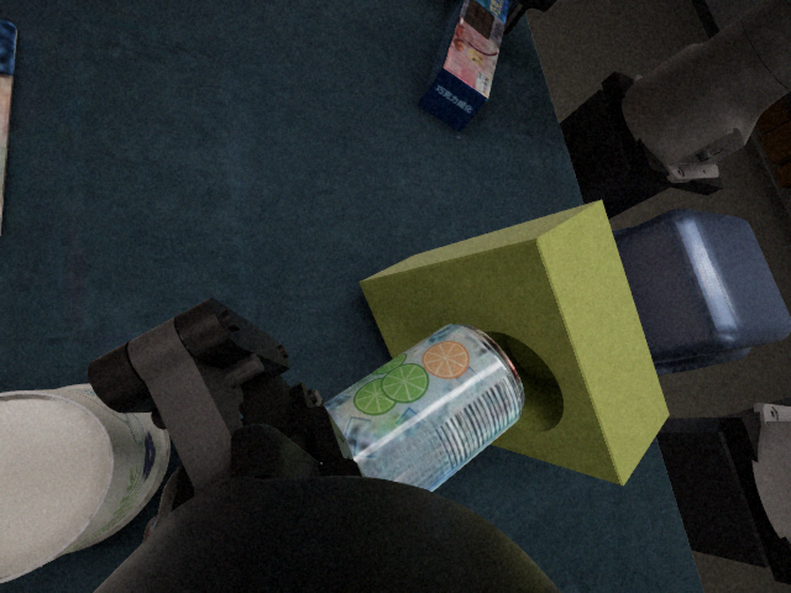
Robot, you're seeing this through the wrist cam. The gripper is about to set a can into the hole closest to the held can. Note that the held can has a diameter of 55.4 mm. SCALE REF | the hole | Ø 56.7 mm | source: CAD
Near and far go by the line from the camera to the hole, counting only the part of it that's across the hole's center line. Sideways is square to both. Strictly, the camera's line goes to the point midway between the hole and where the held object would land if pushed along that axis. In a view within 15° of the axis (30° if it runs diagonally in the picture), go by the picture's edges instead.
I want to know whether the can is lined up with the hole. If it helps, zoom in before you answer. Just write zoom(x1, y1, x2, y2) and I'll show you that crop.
zoom(340, 170, 680, 510)
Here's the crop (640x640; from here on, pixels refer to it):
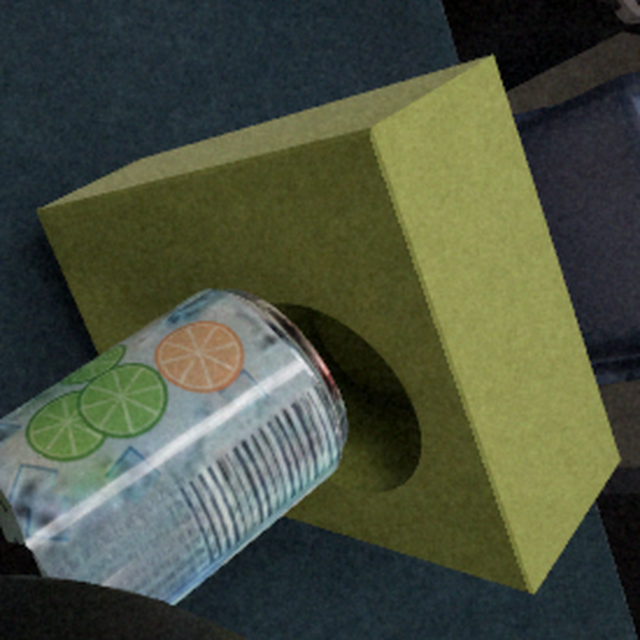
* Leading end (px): (273, 370)
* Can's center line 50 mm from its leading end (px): (120, 483)
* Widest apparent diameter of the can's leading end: 200 px
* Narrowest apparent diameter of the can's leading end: 85 px
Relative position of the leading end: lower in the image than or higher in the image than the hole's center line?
Higher
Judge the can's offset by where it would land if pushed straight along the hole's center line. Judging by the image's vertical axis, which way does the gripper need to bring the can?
Down
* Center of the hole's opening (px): (318, 398)
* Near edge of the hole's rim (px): (377, 352)
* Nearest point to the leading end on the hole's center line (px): (300, 415)
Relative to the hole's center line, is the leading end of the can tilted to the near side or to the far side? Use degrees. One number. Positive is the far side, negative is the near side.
-10.9
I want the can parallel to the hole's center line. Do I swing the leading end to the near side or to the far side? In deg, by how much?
Far side, 10.9°
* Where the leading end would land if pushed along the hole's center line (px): (292, 355)
